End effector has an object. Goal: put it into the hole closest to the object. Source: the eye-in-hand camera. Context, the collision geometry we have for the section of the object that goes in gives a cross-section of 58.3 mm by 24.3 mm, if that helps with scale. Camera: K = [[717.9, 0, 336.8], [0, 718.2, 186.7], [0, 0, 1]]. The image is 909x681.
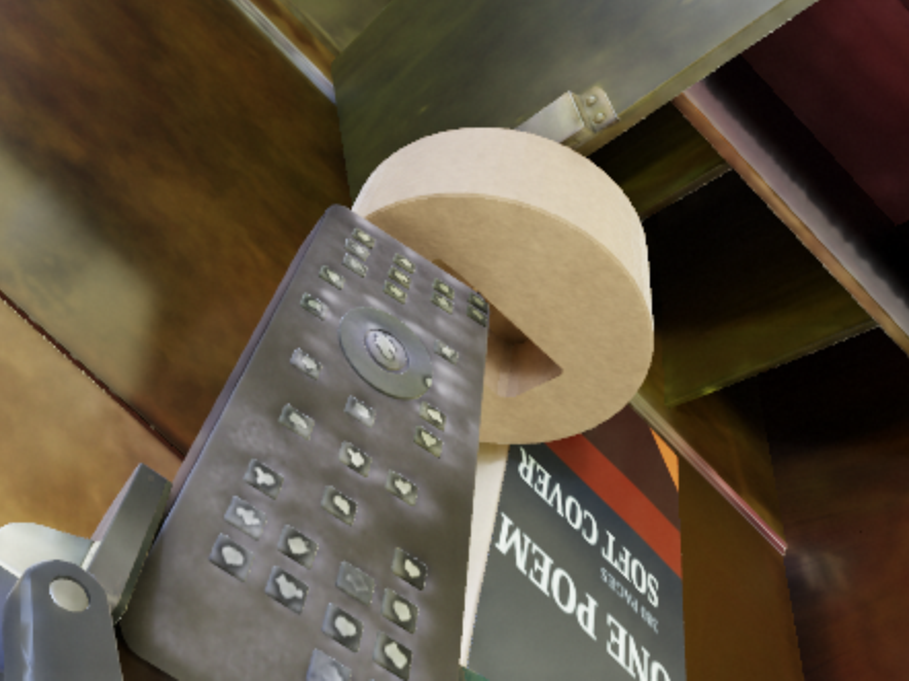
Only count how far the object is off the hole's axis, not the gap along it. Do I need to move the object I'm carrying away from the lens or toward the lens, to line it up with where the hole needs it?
I need to move it away from the lens.

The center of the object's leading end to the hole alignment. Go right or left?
right

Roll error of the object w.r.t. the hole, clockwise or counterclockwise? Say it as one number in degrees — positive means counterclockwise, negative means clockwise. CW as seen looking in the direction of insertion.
11

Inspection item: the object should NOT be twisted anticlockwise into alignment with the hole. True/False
True

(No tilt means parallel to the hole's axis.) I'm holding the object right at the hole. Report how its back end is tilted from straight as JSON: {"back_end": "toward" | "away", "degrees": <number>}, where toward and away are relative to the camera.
{"back_end": "toward", "degrees": 7}

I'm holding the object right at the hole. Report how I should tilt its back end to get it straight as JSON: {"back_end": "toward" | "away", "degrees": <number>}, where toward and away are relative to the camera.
{"back_end": "away", "degrees": 7}

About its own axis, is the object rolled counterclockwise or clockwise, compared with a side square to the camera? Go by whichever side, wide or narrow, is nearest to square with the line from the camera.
clockwise
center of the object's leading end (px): (394, 272)
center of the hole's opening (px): (473, 332)
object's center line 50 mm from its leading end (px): (361, 380)
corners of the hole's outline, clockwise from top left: (383, 293), (439, 255), (566, 372), (504, 401)
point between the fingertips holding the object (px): (284, 598)
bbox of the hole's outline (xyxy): [383, 255, 566, 401]
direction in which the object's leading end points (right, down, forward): [0.23, -0.44, 0.87]
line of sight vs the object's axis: 34 degrees
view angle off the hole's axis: 44 degrees
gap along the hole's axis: 18.1 mm
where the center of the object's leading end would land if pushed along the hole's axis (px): (407, 238)
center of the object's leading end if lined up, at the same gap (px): (465, 370)
